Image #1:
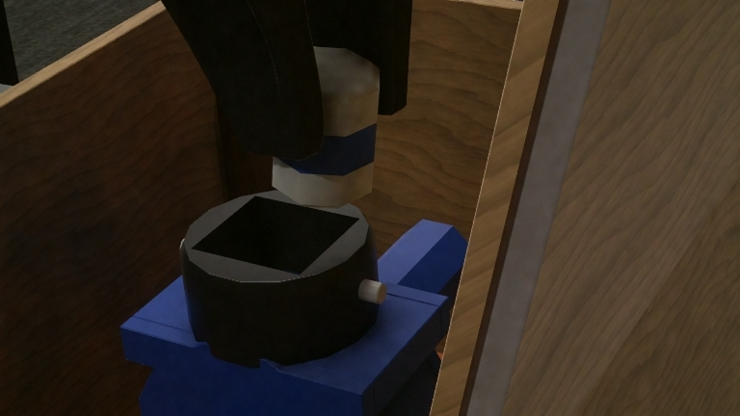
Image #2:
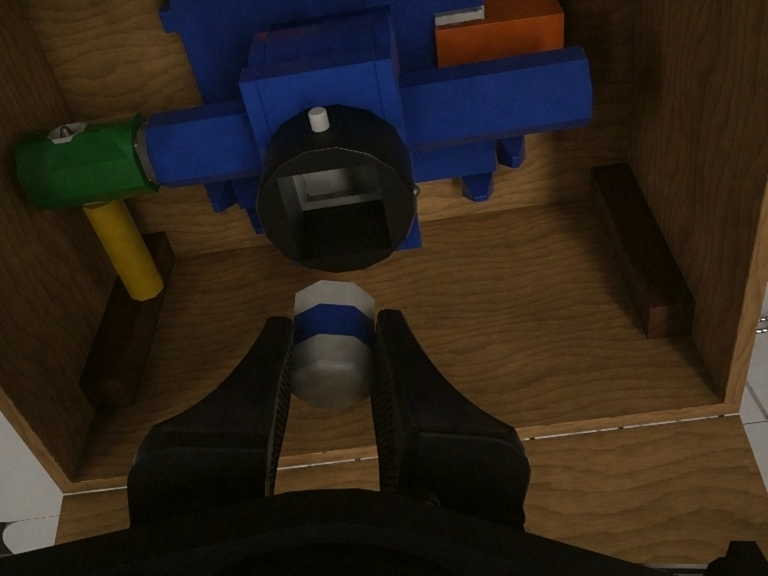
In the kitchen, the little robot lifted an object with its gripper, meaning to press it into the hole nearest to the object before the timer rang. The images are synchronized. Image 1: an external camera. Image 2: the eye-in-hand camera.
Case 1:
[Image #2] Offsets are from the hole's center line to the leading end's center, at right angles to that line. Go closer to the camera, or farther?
Closer.
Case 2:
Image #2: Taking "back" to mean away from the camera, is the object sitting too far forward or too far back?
too far back
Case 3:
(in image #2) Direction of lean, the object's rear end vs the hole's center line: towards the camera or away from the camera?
Away
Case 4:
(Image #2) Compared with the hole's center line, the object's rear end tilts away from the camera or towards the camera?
Away
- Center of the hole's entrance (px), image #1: (276, 233)
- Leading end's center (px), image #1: (322, 184)
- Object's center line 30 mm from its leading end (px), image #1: (328, 67)
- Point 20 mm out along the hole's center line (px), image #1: (268, 158)
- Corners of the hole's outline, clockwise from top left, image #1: (189, 248), (255, 195), (360, 218), (299, 275)
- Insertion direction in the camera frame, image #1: [0.06, 0.87, 0.48]
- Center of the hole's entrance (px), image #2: (336, 214)
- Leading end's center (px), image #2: (333, 300)
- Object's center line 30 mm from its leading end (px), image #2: (331, 390)
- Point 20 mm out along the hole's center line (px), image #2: (334, 258)
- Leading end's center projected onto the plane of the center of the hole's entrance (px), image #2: (335, 260)
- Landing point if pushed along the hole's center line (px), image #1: (328, 254)
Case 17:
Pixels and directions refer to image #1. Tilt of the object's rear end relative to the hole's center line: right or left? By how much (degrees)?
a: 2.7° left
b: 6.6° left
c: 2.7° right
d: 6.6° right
d
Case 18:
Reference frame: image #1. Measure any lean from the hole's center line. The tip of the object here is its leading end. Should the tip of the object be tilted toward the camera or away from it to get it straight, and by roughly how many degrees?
Toward the camera, 6.6°
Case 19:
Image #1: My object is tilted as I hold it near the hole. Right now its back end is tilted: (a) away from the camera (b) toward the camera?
b
